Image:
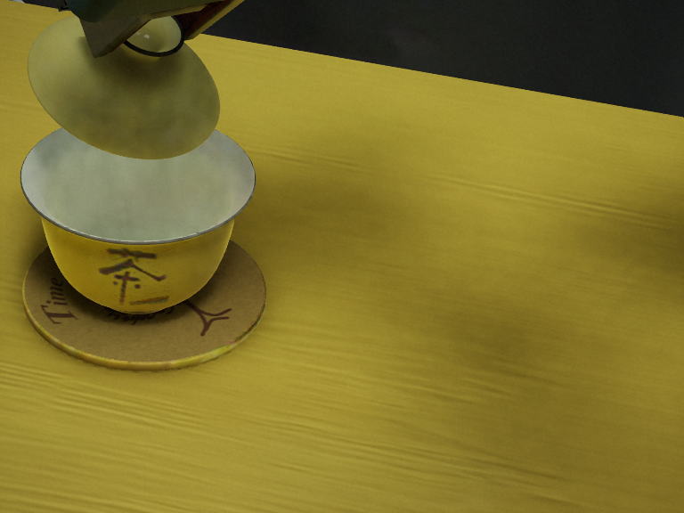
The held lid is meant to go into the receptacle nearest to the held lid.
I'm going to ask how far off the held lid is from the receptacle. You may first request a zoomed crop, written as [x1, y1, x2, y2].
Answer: [0, 0, 400, 400]
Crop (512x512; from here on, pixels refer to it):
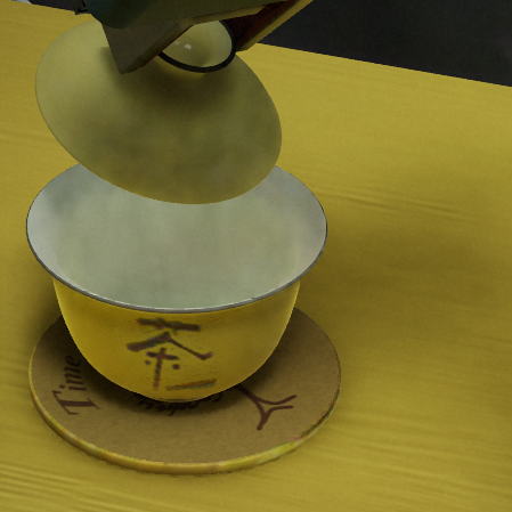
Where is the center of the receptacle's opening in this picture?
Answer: [177, 223]
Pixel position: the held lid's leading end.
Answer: [159, 110]
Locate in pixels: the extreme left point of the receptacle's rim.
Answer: [31, 222]
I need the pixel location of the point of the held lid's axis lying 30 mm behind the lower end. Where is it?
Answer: [189, 38]
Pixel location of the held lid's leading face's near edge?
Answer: [150, 200]
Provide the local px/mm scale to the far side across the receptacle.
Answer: 1.9
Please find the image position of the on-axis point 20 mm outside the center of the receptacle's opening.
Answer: [178, 167]
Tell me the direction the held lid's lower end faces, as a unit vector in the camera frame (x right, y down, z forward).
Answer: [-0.36, 0.63, 0.69]
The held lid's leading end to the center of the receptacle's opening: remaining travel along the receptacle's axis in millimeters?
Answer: 37.7 mm
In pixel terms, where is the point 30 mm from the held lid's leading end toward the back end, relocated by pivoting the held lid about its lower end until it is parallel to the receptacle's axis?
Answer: [159, 21]
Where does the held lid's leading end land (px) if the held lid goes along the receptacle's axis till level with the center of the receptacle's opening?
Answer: [159, 218]
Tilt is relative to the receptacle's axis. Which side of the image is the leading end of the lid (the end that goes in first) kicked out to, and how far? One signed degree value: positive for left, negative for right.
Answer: 16.3°
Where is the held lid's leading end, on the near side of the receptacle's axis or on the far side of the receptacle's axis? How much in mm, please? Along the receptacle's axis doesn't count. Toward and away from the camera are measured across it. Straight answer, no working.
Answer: Far side, 3.1 mm
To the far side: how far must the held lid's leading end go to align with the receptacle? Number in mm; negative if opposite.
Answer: -3.1
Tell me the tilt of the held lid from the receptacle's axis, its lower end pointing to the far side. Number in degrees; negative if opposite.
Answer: 12.4
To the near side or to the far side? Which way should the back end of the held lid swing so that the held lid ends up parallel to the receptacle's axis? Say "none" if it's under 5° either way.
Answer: Far side
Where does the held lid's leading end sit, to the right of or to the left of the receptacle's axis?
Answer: Left
